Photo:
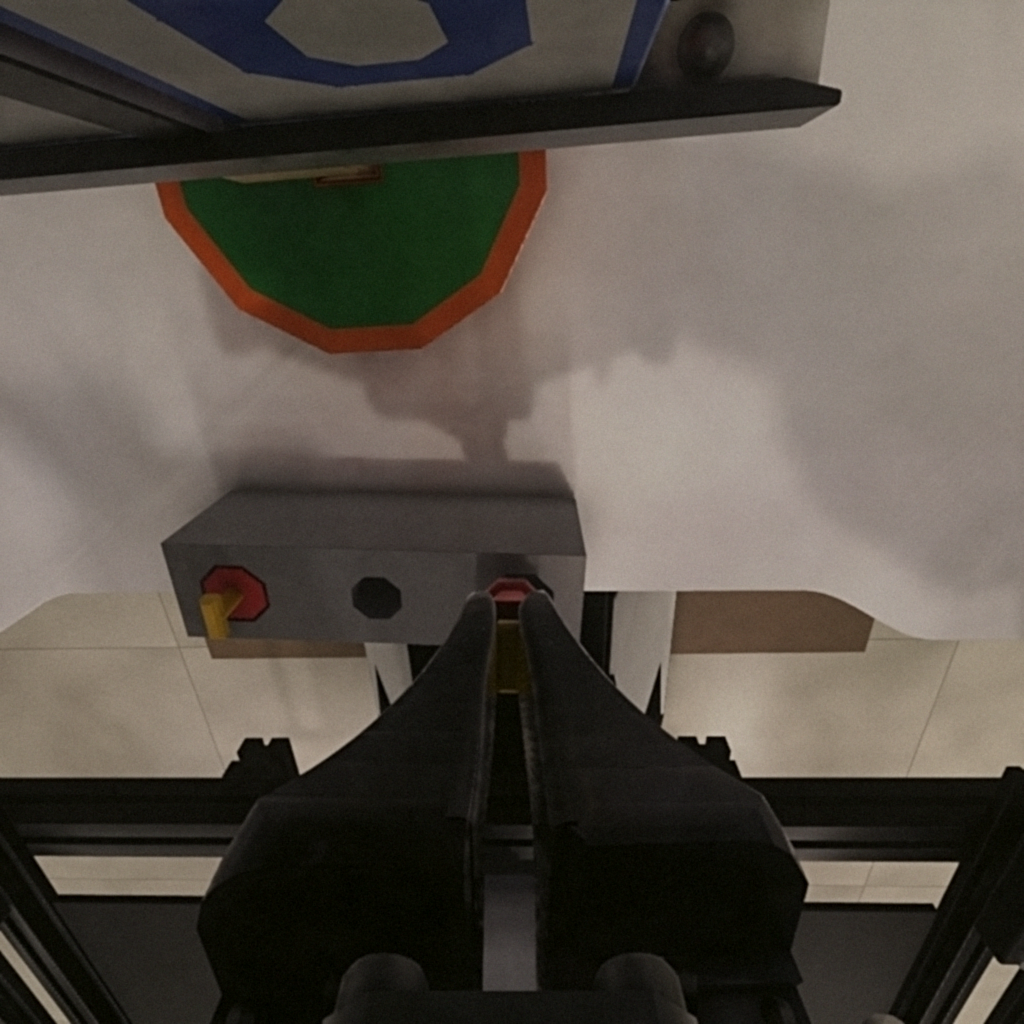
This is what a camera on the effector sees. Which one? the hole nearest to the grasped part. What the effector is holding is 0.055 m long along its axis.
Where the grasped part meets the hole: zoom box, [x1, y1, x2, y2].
[250, 520, 650, 920]
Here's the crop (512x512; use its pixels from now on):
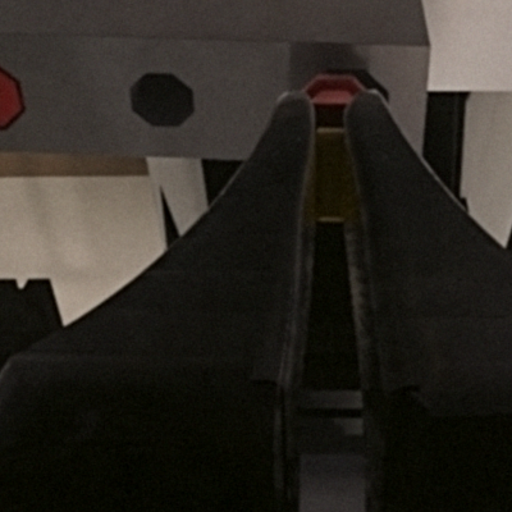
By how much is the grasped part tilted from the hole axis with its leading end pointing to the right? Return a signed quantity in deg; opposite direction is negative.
0
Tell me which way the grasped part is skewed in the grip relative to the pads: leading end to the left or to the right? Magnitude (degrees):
right, 1°
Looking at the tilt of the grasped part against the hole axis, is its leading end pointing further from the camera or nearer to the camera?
further
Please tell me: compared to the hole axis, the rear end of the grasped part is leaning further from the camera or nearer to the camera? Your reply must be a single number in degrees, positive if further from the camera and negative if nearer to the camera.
-24
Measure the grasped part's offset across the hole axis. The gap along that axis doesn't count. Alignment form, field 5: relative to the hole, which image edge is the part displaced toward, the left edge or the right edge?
Left edge
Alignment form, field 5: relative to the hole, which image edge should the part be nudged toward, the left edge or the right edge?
Right edge
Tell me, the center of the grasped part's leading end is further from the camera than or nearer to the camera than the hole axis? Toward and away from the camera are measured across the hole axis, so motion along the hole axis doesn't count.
nearer
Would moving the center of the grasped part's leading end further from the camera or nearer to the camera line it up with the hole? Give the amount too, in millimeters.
further, 2.1 mm
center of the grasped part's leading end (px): (334, 113)
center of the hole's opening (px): (345, 106)
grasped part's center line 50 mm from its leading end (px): (331, 170)
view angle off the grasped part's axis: 11°
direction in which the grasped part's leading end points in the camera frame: [0.01, -0.01, 1.00]
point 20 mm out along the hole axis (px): (343, 157)
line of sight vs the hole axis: 34°
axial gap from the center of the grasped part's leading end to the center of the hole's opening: 6.3 mm
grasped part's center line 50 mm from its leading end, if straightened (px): (325, 281)
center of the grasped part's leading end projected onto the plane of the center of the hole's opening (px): (335, 98)
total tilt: 24°
